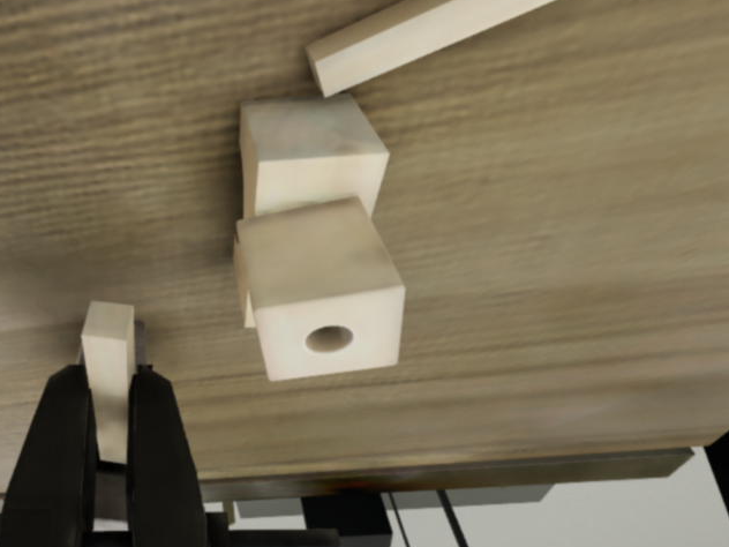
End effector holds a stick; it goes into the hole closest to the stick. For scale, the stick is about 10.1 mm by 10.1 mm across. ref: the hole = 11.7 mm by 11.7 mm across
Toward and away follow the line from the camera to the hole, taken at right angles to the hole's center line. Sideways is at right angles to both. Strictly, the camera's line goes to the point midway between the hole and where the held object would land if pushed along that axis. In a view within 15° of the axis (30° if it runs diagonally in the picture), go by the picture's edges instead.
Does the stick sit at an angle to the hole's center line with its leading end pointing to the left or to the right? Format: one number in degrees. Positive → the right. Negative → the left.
12

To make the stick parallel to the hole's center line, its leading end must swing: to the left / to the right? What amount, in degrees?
12° left

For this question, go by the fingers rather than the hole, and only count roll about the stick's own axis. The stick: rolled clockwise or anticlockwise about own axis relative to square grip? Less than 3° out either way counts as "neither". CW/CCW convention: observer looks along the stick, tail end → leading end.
Clockwise

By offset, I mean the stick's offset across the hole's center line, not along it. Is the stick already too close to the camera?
No

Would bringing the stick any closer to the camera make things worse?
No

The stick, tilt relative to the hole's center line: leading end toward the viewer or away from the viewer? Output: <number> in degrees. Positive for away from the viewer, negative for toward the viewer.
7

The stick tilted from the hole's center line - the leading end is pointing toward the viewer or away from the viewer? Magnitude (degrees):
7° away

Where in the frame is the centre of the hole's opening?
x=107, y=452

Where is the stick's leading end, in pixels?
x=118, y=446

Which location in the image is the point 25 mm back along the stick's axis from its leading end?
x=115, y=411

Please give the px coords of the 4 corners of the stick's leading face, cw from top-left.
x=106, y=429, x=136, y=433, x=131, y=465, x=99, y=460

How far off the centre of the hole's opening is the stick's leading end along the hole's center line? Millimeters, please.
3.8 mm

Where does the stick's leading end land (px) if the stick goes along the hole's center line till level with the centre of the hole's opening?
x=116, y=451
